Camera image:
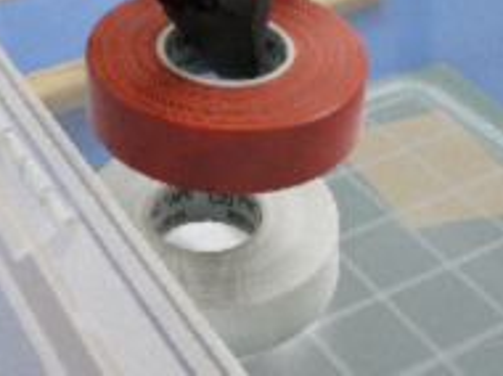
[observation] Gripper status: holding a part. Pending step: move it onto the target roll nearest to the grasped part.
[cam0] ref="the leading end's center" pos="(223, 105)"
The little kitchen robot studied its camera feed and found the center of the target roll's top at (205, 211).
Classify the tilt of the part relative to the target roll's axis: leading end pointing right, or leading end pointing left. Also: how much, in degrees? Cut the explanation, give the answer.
3° left

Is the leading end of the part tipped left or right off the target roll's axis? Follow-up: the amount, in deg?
3° left

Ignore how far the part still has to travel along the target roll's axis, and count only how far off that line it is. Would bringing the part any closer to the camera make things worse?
Yes

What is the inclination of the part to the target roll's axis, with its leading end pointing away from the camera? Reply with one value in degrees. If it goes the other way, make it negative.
1
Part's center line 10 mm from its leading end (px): (224, 73)
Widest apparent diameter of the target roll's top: 265 px
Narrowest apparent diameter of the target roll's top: 175 px
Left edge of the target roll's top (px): (74, 212)
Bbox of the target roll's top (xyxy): [74, 133, 339, 309]
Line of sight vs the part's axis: 56°
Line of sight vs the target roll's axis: 51°
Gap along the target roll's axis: 35 mm
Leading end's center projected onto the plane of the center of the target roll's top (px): (226, 215)
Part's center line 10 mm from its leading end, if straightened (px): (222, 73)
